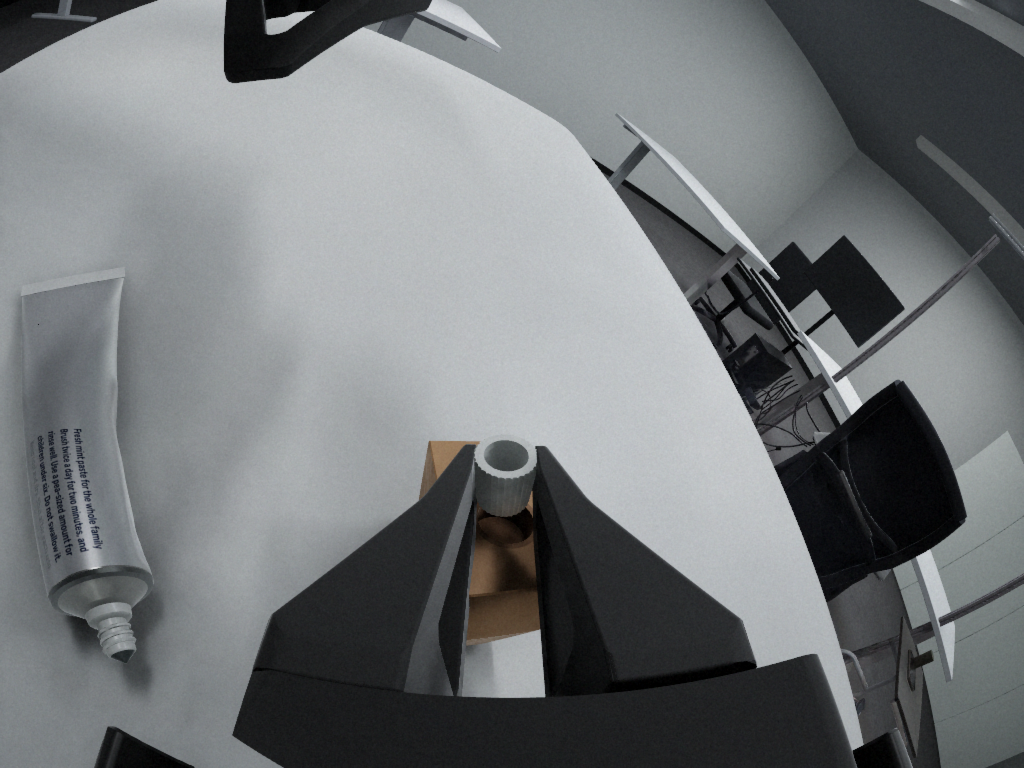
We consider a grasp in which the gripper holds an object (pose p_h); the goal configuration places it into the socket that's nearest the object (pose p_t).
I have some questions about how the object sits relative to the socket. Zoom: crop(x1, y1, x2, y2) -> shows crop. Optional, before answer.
crop(420, 390, 580, 550)
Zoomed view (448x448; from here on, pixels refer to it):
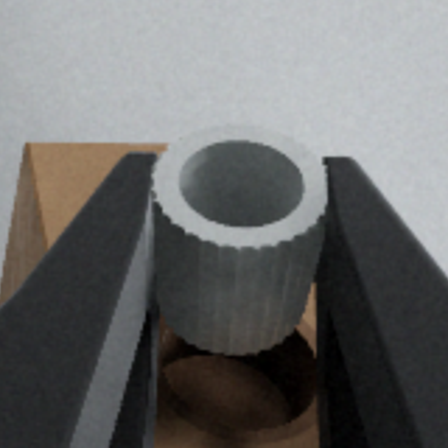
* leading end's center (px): (230, 302)
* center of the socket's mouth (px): (240, 363)
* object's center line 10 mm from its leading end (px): (237, 230)
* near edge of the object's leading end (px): (209, 358)
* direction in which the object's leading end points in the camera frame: [-0.07, 0.82, 0.57]
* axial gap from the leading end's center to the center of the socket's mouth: 9 mm
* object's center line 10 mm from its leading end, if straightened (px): (256, 232)
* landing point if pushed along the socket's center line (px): (211, 355)
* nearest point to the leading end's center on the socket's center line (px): (262, 310)
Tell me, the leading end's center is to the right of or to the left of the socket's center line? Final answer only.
left
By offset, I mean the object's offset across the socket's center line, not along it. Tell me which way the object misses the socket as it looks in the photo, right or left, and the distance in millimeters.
Left, 3 millimeters
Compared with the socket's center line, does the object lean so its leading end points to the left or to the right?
right
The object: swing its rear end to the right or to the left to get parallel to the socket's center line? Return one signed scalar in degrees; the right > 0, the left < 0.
+10
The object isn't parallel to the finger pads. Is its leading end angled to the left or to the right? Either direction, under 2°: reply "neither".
left
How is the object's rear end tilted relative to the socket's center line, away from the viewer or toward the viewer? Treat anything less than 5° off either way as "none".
none
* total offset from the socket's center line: 3 mm
